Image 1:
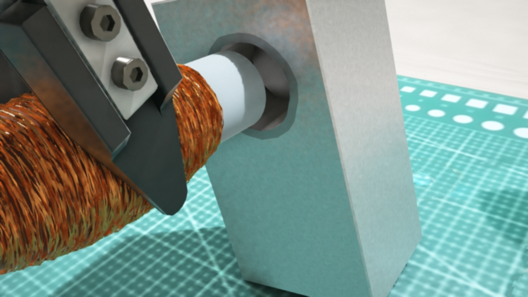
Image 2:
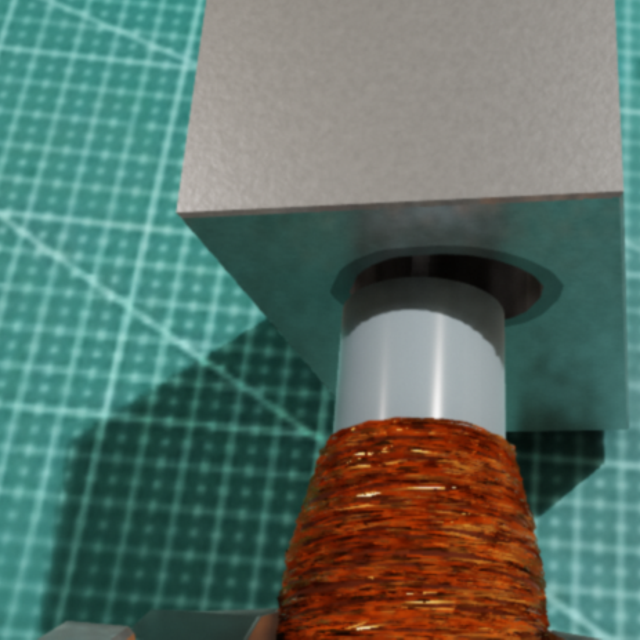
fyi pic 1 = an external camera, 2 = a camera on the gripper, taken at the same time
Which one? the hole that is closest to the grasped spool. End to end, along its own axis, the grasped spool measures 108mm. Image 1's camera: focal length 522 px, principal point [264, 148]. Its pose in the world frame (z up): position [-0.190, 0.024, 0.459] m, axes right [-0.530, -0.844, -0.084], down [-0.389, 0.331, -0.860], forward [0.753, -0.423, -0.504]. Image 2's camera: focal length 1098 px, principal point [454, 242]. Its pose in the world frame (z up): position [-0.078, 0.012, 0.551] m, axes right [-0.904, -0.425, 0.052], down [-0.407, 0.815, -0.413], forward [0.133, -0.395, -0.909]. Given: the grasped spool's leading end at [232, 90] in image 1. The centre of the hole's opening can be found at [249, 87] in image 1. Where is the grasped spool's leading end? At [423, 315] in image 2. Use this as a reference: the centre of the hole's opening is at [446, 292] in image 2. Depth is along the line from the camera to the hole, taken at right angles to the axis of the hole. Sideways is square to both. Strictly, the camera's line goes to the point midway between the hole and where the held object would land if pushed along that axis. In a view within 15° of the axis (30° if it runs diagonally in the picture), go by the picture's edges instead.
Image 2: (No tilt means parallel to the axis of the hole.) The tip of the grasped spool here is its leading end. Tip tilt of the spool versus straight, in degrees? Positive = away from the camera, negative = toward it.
+6°
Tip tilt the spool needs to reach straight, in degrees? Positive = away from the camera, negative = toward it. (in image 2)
-6°
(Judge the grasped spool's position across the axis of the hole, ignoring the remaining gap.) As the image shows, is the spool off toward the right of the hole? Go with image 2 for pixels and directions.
No
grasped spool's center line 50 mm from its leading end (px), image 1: [105, 148]
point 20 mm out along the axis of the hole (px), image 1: [209, 114]
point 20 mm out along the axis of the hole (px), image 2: [443, 417]
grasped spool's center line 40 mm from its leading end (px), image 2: [413, 580]
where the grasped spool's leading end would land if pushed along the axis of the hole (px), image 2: [424, 290]
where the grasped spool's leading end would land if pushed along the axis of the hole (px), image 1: [240, 85]
